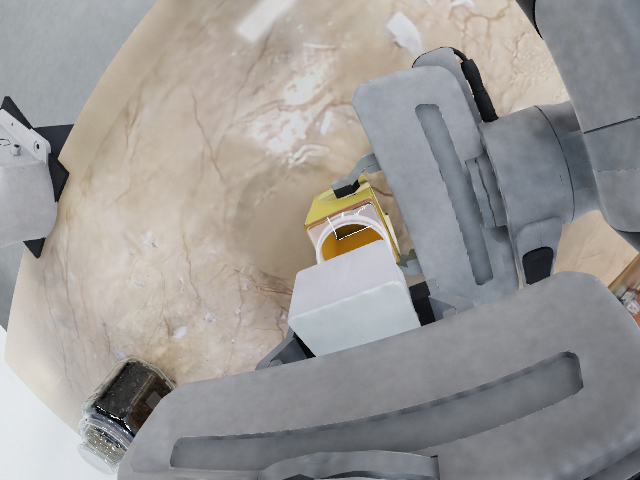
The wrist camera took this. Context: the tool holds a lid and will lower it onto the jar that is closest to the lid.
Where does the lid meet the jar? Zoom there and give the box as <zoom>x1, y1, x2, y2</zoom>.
<zoom>240, 120, 460, 340</zoom>
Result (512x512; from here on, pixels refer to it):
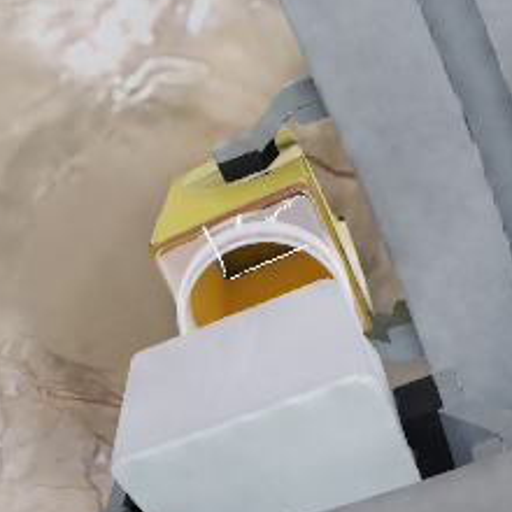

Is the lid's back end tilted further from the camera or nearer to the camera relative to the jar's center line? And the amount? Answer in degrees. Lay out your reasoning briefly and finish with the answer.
If it were straight, the lid would be seen about 28° from end-on
It's seen about 43° from end-on
Its back end leans 43 - 28 = 15° further from the camera, so its leading end points nearer to the camera
=> 15° further

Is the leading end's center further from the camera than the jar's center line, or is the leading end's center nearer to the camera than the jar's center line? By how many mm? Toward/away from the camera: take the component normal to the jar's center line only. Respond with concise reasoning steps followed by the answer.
Leading end at (271, 393), jar at (265, 320)
Gap along the axis ≈ 34.3 mm
Pushed straight on, it lands at (266, 336)
Its miss has a component of 15.3 px further from the camera
Scale that way ≈ 3.31 px/mm
Offset = 15.3 / 3.31 = 4.6 mm
=> 4.6 mm further
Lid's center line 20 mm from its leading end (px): (280, 454)
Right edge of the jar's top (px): (352, 311)
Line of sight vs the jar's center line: 22°
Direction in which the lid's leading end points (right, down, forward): [0.00, -0.56, 0.83]
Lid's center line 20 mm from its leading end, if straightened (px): (275, 436)
